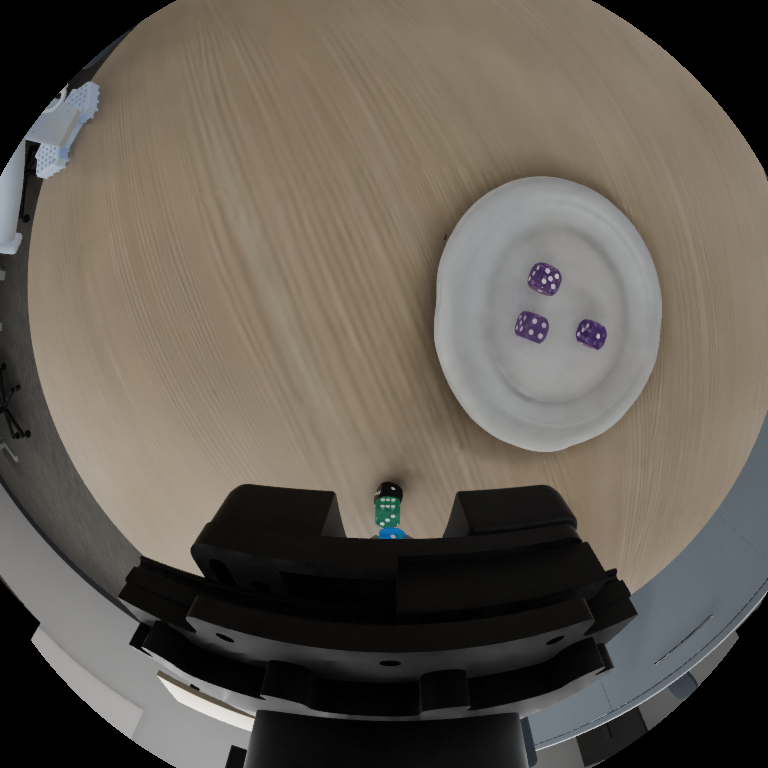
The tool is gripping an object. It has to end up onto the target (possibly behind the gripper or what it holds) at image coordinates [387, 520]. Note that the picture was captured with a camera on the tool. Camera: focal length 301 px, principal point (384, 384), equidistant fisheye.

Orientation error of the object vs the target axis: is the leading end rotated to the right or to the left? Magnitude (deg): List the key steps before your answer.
Leading end at (390, 534)
10 mm back along its center line: (390, 549)
If it were straight, that would be at (390, 547)
The difference has a component of 0.0 px to the right
At about 1.97 px/mm, that's 0.0 / 1.97 = 0.0 mm
Its back end leans asin(0.0 / 10) = 0° that way
So: 0°
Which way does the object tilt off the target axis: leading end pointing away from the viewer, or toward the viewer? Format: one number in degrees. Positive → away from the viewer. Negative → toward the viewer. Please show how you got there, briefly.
If it were straight, the object would be seen about 44° from end-on
It's seen about 50° from end-on
Its back end leans 50 - 44 = 6° away from the viewer, so its leading end points toward the viewer
So: -6
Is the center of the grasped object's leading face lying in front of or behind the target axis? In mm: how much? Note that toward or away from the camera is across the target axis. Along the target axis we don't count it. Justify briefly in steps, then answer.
Leading end at (390, 534), target at (387, 520)
Gap along the axis ≈ 9.1 mm
Pushed straight on, it lands at (390, 523)
Its miss has a component of 3.3 px away from the viewer
Scale that way ≈ 1.29 px/mm
Offset = 3.3 / 1.29 = 2.6 mm
So: 2.6 mm behind
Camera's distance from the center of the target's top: 17.2 cm
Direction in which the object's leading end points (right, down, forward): [0.02, -0.37, 0.93]
